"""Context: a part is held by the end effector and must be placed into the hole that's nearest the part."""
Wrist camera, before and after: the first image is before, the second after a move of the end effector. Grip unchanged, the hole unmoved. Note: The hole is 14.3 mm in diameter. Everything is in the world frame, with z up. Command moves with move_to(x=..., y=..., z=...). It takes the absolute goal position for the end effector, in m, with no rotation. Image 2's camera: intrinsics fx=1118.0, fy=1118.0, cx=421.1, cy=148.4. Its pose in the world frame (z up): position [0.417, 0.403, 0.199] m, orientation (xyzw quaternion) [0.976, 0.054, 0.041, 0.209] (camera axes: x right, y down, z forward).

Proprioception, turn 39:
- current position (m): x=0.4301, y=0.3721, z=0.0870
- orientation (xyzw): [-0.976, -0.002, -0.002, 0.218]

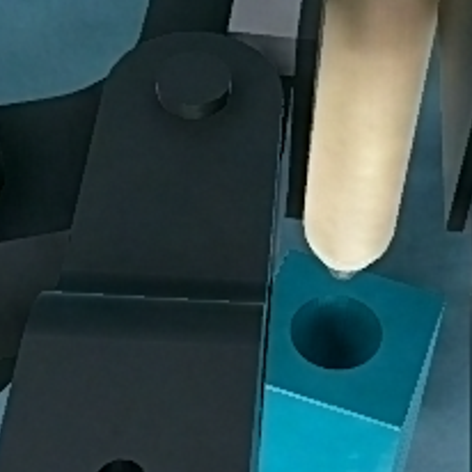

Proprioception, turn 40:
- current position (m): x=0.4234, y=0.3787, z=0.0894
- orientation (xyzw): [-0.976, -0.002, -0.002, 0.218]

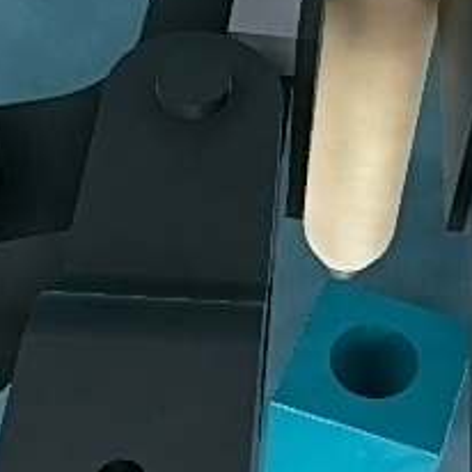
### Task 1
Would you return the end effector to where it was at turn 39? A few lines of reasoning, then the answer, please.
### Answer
Now at x=0.4234, y=0.3787, z=0.0894
Move by x=0.0067, y=-0.0066, z=-0.0024
x: 0.4234 + 0.0067 = 0.4301
y: 0.3787 - 0.0066 = 0.3721
z: 0.0894 - 0.0024 = 0.0870
=> move_to(x=0.4301, y=0.3721, z=0.0870)

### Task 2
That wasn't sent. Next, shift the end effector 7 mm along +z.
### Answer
move_to(x=0.4234, y=0.3787, z=0.0964)
